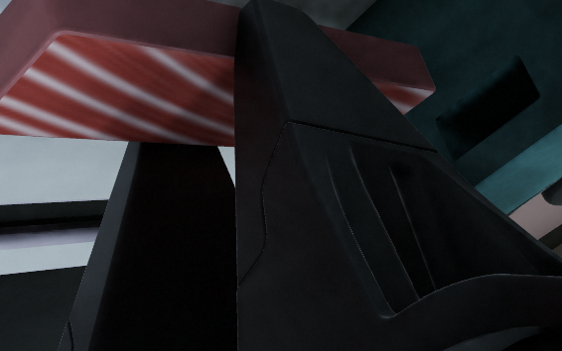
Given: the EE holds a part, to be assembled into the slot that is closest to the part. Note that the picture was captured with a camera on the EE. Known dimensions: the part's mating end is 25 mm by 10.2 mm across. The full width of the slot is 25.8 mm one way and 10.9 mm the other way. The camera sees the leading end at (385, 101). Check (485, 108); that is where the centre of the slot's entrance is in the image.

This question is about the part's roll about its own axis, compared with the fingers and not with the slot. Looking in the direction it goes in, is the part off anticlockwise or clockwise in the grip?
clockwise

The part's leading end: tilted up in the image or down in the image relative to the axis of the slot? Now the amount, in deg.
down, 1°

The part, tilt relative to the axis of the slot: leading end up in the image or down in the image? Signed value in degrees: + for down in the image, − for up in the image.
+1

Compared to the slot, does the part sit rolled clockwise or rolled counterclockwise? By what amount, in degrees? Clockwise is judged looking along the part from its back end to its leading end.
clockwise, 2°

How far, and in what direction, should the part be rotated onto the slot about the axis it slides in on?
2 degrees counterclockwise

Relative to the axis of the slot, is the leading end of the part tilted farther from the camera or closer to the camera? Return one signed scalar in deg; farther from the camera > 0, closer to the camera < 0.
+1

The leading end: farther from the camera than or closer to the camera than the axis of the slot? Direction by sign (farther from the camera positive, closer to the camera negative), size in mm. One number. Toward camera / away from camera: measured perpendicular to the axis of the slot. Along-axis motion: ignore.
+8.1

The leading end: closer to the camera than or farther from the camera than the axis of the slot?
farther
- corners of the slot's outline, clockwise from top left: (434, 120), (518, 53), (541, 96), (453, 162)
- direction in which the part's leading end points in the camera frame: [0.59, 0.08, 0.81]
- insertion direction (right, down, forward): [0.60, 0.07, 0.79]
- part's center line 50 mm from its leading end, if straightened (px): (165, 78)
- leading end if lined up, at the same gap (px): (417, 101)
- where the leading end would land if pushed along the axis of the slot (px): (454, 108)
